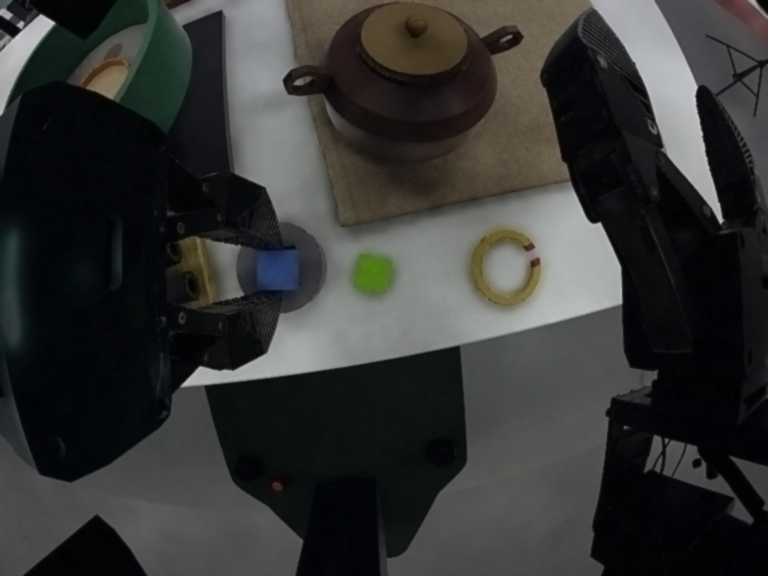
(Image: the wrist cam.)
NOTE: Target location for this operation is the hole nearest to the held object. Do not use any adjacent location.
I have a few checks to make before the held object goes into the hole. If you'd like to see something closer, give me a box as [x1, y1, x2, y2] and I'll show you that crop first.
[230, 230, 330, 330]
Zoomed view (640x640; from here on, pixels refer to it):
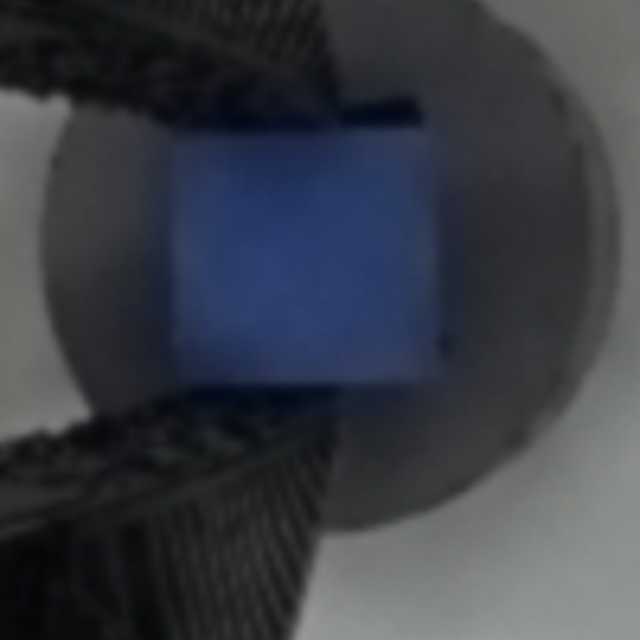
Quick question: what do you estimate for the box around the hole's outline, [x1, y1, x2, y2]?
[173, 95, 446, 386]
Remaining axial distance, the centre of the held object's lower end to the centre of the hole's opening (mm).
Can't tell exactly from this far: probably 0 to 21 mm. A closer look would help.
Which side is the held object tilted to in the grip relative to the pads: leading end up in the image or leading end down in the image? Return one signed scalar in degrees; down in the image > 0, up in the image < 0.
0
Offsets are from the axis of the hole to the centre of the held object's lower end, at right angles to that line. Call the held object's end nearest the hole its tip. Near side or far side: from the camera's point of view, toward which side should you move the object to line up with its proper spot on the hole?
Far side
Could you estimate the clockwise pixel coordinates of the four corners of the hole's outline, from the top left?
[173, 130], [417, 95], [446, 356], [201, 386]
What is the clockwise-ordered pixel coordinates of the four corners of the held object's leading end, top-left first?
[208, 141], [436, 133], [441, 375], [213, 379]
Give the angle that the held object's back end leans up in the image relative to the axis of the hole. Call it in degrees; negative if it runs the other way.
0
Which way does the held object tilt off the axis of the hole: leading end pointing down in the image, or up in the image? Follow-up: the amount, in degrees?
0°
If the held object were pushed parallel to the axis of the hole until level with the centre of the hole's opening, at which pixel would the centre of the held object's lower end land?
[339, 257]
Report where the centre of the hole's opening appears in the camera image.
[306, 241]
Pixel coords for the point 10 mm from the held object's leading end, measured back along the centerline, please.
[296, 257]
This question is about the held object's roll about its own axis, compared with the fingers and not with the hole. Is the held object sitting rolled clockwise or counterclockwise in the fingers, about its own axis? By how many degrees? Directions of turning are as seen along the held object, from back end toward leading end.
1° counterclockwise
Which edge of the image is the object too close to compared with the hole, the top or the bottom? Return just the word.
bottom
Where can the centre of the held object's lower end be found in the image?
[322, 257]
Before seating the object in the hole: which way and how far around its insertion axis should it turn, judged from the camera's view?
counterclockwise 6°
